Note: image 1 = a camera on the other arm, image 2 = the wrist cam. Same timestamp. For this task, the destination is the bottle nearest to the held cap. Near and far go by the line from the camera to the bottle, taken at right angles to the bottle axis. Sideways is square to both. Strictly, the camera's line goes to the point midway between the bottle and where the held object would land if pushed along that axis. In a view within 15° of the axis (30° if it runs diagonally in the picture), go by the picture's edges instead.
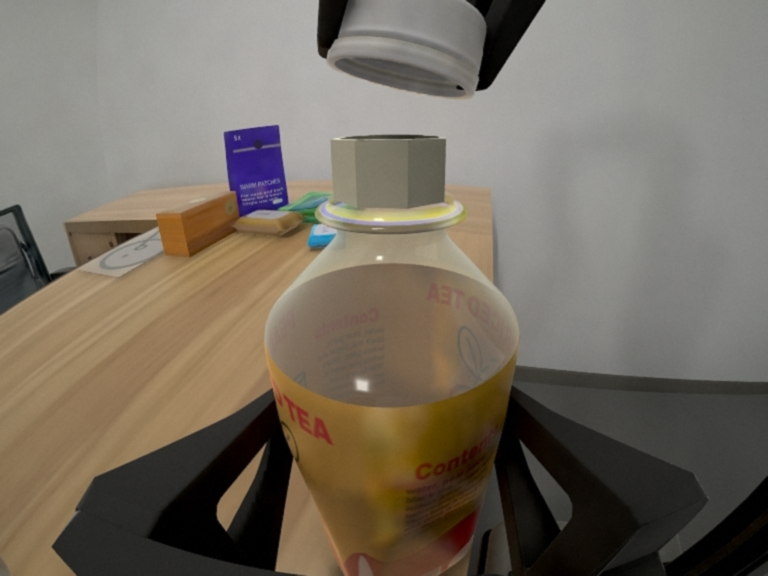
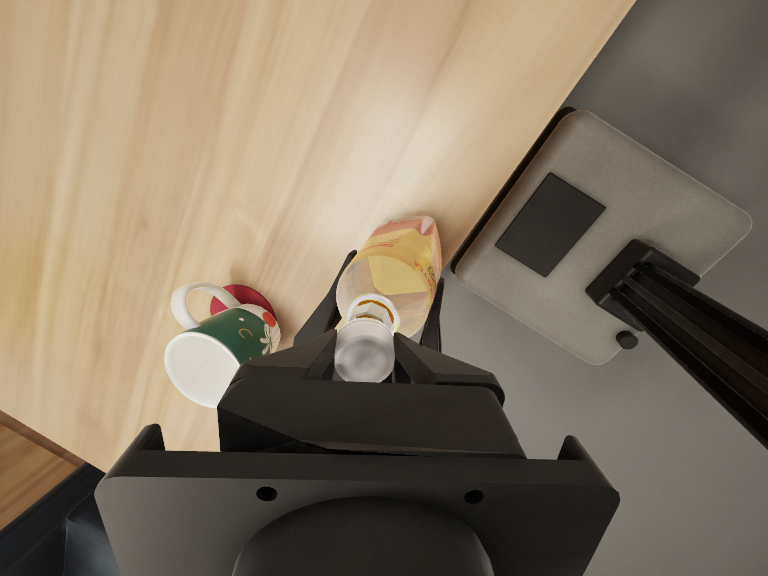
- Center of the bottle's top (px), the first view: (390, 136)
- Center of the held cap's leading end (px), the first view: (400, 78)
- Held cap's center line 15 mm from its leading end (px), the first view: (416, 13)
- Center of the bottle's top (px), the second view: (366, 331)
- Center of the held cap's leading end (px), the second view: (364, 344)
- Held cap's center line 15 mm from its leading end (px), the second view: (364, 360)
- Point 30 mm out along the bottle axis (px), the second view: (350, 363)
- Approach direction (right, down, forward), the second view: [0.20, -0.36, 0.91]
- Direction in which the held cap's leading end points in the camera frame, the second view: [-0.06, -0.36, 0.93]
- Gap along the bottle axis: 1.22 cm
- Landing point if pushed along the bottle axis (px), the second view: (370, 332)
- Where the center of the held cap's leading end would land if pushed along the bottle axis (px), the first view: (400, 136)

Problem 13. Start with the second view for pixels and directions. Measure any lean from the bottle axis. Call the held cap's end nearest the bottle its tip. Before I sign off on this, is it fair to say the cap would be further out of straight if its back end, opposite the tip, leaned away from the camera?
No

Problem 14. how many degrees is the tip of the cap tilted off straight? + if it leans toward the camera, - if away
-7°

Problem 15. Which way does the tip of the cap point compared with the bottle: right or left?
Left

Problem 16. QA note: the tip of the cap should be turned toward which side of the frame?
Right

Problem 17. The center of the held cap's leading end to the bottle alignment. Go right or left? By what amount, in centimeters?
Left, 0.21 cm

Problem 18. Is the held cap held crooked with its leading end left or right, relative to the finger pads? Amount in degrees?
0°
